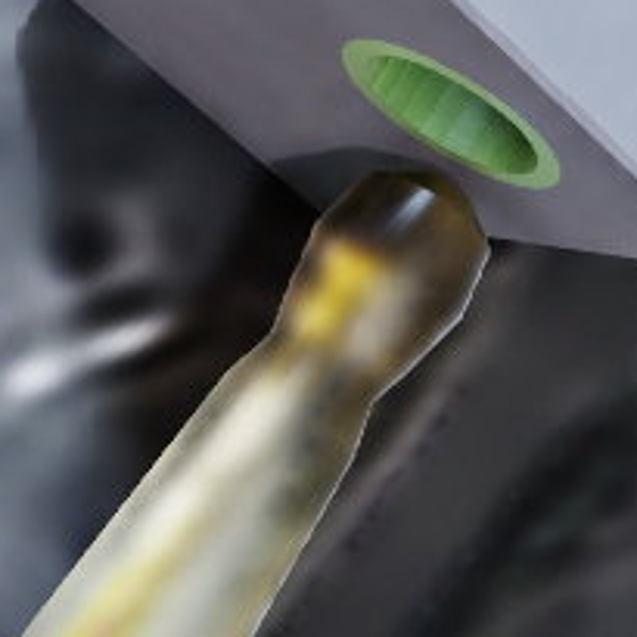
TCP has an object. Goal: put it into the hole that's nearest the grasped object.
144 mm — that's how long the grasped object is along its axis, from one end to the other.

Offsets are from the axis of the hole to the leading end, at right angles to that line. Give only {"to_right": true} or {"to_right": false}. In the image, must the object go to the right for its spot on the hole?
{"to_right": false}
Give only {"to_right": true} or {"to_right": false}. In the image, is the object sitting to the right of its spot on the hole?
{"to_right": true}
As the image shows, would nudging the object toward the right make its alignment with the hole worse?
Yes
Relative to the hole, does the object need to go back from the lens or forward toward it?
Forward toward the lens, 10 mm.
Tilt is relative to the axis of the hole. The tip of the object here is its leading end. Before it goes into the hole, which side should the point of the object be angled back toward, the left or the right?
It should be angled back toward the left.
